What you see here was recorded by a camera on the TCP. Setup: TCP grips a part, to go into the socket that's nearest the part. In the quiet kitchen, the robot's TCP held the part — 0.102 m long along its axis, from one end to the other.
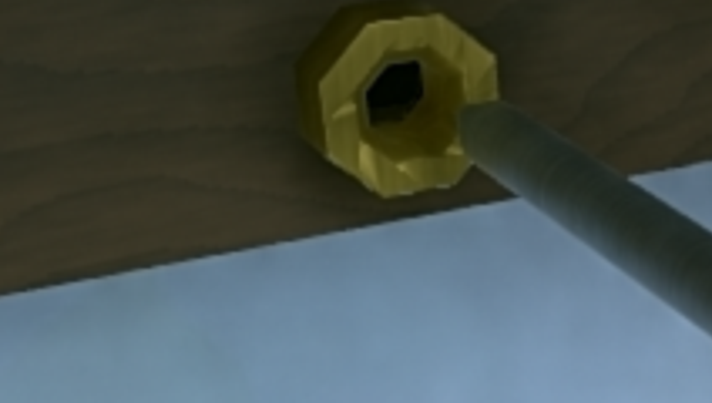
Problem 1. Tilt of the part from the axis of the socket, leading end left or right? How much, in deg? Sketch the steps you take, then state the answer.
Leading end at (466,115)
30 mm back along its center line: (596,204)
If it were straight, that would be at (595,200)
The difference has a component of 1.1 px right
At about 12.28 px/mm, that's 1.1 / 12.28 = 0.1 mm
Its rear end leans asin(0.1 / 30) = 0° that way
Answer: 0 degrees
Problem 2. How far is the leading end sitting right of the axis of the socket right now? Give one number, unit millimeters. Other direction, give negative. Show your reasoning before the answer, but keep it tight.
Leading end at (466,115), socket at (412,105)
Gap along the axis ≈ 1.1 mm
Pushed straight in, it lands at (462,112)
Its miss has a component of 49.3 px right
Scale that way ≈ 11.07 px/mm
Offset = 49.3 / 11.07 = 4.5 mm
Answer: 4.5
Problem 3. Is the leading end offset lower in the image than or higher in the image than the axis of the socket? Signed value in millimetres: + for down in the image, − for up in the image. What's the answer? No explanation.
1.2
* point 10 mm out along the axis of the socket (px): (449,131)
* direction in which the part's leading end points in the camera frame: [-0.51, -0.21, 0.83]
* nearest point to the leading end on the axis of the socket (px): (416,108)
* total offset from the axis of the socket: 4.6 mm
